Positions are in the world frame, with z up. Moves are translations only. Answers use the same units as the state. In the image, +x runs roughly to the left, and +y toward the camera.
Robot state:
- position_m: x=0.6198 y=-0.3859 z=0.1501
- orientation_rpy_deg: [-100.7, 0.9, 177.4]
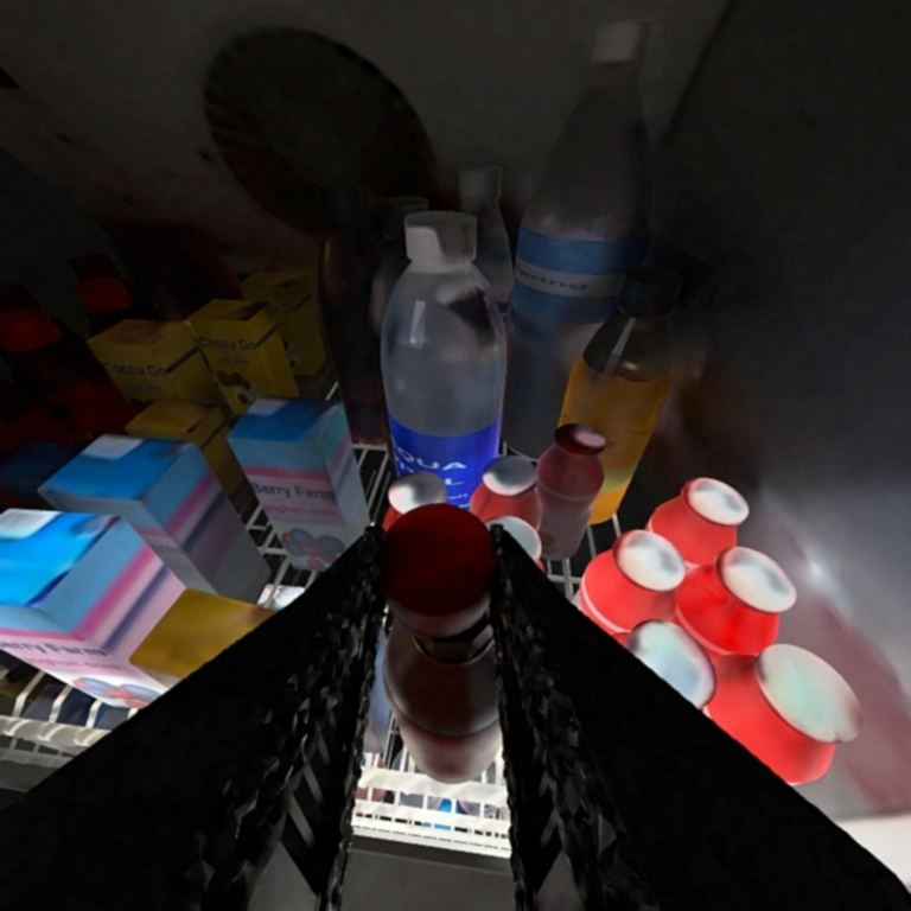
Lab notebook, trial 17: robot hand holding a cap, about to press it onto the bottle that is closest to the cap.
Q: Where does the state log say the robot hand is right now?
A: x=0.6198 y=-0.3859 z=0.1501
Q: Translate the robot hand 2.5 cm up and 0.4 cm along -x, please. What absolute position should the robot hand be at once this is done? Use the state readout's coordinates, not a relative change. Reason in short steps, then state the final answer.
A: Now at x=0.6198 y=-0.3859 z=0.1501
Move by x=-0.0040 y=0.0000 z=0.0250
x: 0.6198 - 0.0040 = 0.6158
y: -0.3859 + 0.0000 = -0.3859
z: 0.1501 + 0.0250 = 0.1751
Answer: x=0.6158 y=-0.3859 z=0.1751
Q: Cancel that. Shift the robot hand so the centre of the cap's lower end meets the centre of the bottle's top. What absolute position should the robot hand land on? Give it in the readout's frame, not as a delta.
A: x=0.6160 y=-0.3830 z=0.1419
